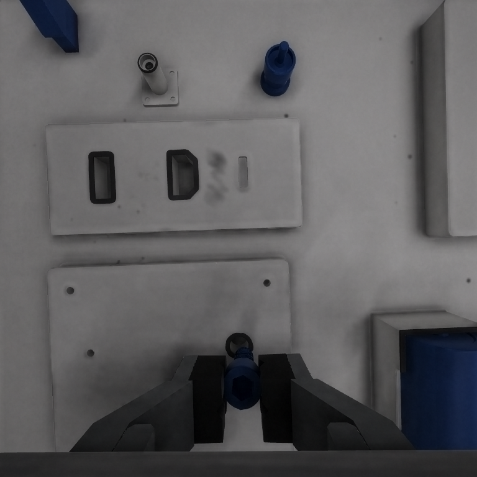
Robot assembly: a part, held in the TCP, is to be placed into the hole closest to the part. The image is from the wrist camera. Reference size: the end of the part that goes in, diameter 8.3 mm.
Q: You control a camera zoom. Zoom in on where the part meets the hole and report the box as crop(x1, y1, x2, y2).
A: crop(200, 330, 300, 430)
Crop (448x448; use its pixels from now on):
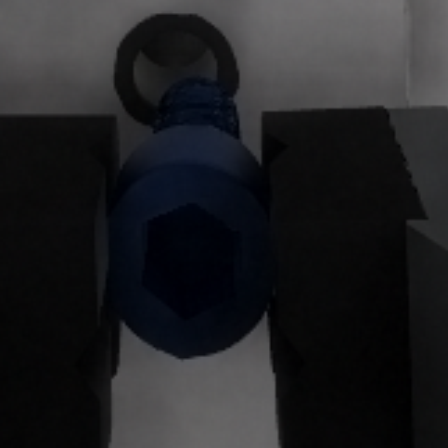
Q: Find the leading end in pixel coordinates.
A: [196, 118]
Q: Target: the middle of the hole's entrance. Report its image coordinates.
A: [175, 73]
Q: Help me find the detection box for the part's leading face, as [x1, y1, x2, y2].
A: [155, 74, 238, 163]
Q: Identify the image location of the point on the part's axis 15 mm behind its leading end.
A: [193, 179]
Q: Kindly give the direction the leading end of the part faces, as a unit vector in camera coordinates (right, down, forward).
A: [0.04, 0.17, 0.98]
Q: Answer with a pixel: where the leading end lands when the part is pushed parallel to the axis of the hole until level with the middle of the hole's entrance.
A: [194, 91]
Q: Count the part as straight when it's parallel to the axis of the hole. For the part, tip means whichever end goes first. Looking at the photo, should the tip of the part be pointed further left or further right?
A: It should be pointed further left.
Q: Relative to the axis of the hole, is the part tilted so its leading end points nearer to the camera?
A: No
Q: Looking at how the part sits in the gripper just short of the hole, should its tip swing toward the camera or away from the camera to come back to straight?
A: Its tip should swing 11° toward the camera.
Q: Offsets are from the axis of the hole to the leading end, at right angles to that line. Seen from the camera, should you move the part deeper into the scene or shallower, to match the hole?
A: Shallower
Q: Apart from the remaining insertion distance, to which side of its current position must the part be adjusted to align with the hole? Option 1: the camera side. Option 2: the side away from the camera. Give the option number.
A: 1
